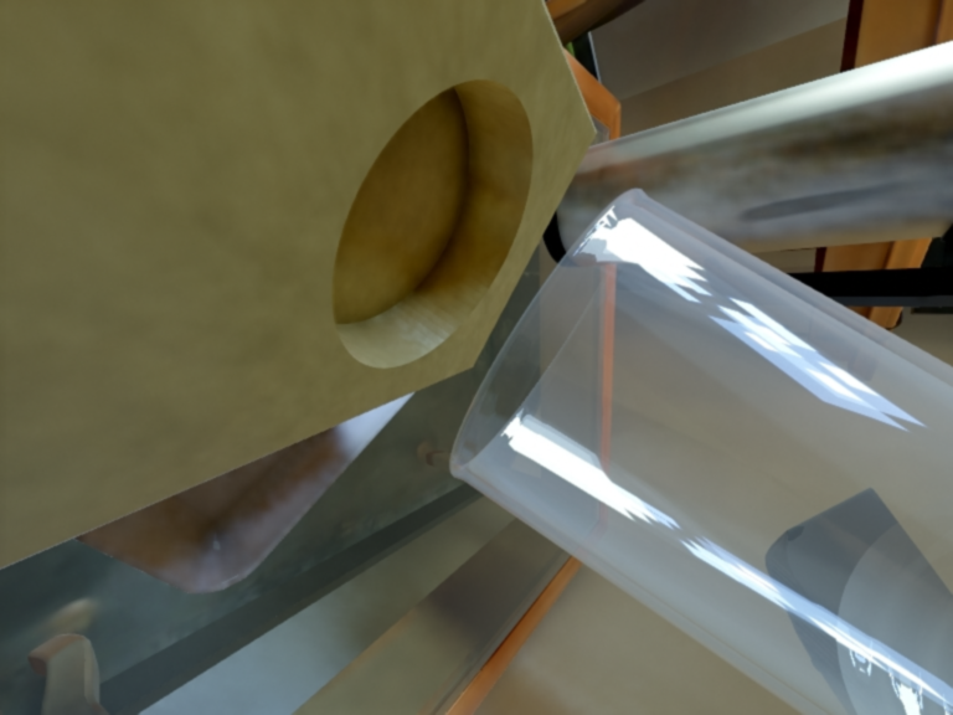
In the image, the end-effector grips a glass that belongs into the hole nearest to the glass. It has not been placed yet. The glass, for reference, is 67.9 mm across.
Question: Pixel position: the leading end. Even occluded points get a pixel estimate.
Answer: (544, 344)
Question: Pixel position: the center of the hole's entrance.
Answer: (451, 251)
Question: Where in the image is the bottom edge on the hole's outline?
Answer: (384, 368)
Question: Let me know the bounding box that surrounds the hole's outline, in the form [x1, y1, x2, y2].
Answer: [332, 79, 533, 367]
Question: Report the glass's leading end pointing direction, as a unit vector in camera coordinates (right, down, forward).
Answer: [-0.79, -0.54, 0.28]
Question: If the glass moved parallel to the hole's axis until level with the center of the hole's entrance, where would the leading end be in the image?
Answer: (436, 274)
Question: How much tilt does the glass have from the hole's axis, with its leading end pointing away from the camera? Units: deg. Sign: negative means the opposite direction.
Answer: -1
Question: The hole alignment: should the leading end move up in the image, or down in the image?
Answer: up
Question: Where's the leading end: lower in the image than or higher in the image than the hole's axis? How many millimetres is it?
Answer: lower, 6.6 mm
